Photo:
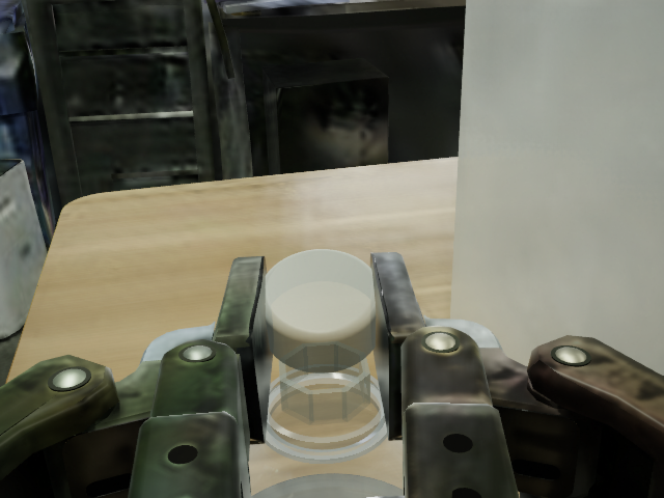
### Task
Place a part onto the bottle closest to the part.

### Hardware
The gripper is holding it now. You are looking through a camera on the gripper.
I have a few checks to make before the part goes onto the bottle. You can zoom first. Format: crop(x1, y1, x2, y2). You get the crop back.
crop(210, 230, 420, 440)
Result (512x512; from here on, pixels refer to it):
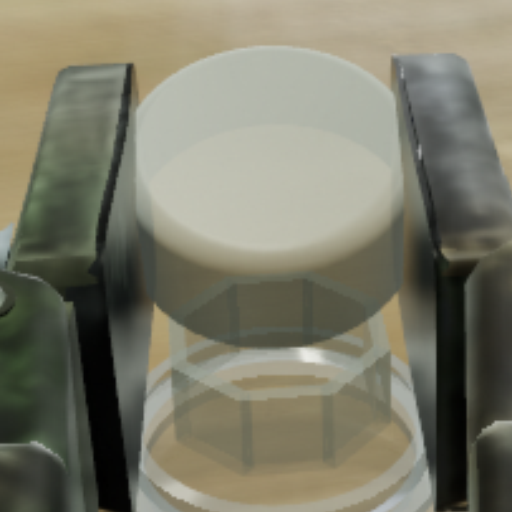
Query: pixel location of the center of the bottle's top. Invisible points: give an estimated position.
[277, 332]
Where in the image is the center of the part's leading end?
[273, 230]
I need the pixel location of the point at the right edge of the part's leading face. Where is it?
[417, 223]
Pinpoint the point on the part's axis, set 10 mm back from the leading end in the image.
[268, 153]
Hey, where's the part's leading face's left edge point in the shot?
[128, 237]
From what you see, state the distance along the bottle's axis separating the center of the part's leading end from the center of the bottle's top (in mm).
7 mm
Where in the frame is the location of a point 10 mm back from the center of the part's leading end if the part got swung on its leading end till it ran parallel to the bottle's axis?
[269, 129]
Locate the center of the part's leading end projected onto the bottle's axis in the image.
[274, 259]
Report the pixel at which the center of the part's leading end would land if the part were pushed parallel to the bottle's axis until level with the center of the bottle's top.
[275, 301]
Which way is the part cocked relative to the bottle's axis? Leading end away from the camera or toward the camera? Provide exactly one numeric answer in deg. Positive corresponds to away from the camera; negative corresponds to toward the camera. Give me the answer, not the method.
+19
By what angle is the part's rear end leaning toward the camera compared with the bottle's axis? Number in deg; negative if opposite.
+19
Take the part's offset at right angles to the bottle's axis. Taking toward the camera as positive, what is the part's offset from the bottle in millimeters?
-5 mm
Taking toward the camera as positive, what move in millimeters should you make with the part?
5 mm
